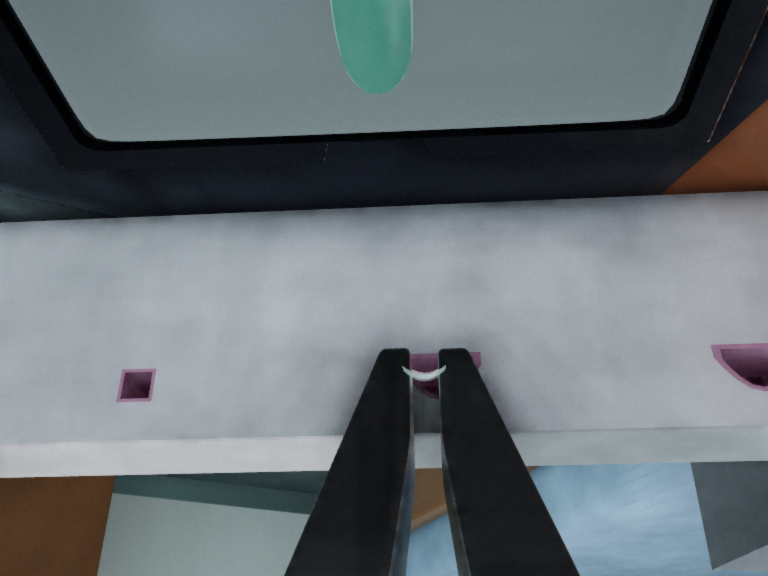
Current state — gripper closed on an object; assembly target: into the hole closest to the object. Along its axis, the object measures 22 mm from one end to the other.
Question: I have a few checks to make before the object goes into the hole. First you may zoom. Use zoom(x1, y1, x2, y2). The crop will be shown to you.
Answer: zoom(300, 160, 540, 400)
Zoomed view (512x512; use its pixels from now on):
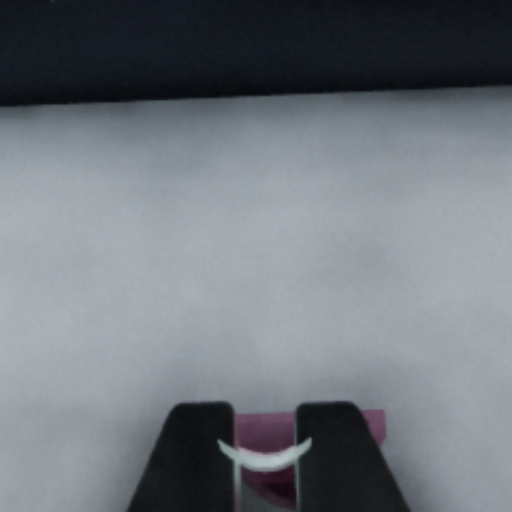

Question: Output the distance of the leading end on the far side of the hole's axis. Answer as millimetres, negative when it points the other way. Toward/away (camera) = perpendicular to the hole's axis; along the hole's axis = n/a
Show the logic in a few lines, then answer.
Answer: Leading end at [268, 455], hole at [300, 461]
Gap along the axis ≈ 1.1 mm
Pushed straight in, it lands at [268, 461]
Its miss has a component of 1.0 px to the far side
Scale that way ≈ 12.62 px/mm
Offset = 1.0 / 12.62 = 0.1 mm
So: 0.1

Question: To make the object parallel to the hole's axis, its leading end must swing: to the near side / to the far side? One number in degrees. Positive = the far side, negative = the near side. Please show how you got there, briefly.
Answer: Leading end at [268, 455]
20 mm back along its center line: [265, 457]
If it were straight, that would be at [261, 322]
The difference has a component of 122.4 px to the near side
At about 14.7 px/mm, that's 122.4 / 14.7 = 8.3 mm
Its rear end leans asin(8.3 / 20) = 25° that way, so its leading end points to the far side
So: -25

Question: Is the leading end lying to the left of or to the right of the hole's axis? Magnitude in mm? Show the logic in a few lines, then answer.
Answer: Leading end at [268, 455], hole at [300, 461]
Gap along the axis ≈ 1.1 mm
Pushed straight in, it lands at [268, 461]
Its miss has a component of 31.8 px left
Scale that way ≈ 13.74 px/mm
Offset = 31.8 / 13.74 = 2.3 mm
So: left, 2.3 mm

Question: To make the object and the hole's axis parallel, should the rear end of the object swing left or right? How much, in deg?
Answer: 0 degrees
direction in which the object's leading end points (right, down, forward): [0.06, 0.10, 0.99]
